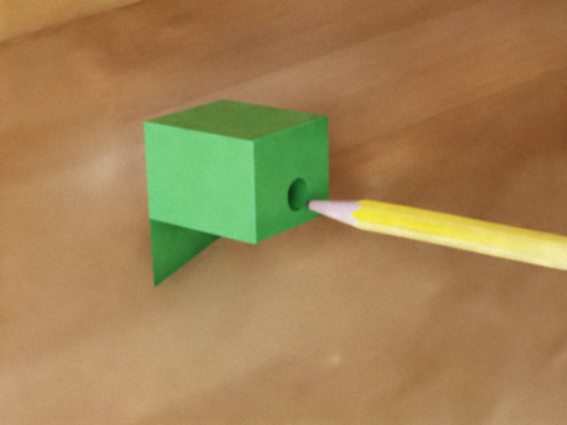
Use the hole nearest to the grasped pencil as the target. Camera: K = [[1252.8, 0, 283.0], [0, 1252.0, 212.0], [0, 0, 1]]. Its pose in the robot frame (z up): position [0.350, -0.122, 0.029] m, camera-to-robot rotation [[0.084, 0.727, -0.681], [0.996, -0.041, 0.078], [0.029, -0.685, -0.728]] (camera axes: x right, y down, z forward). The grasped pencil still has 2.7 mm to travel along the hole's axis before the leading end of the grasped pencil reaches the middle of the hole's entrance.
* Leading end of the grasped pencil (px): (306, 203)
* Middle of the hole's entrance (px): (297, 194)
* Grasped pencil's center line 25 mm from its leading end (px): (392, 221)
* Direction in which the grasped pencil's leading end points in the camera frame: [-0.83, -0.17, 0.54]
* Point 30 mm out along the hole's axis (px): (396, 215)
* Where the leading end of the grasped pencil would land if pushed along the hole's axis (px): (297, 202)
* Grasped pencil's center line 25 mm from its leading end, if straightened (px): (388, 221)
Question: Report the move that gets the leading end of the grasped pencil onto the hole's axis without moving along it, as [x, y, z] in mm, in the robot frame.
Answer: [-0.9, -0.1, 1.8]
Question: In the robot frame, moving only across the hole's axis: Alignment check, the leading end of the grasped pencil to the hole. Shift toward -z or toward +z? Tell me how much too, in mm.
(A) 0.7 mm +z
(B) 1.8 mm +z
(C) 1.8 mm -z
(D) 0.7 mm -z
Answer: B
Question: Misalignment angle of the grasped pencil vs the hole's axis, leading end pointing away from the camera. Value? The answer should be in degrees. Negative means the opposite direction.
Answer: -4
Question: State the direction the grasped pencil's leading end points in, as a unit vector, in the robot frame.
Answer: [-0.56, -0.77, -0.30]
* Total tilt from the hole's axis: 4°
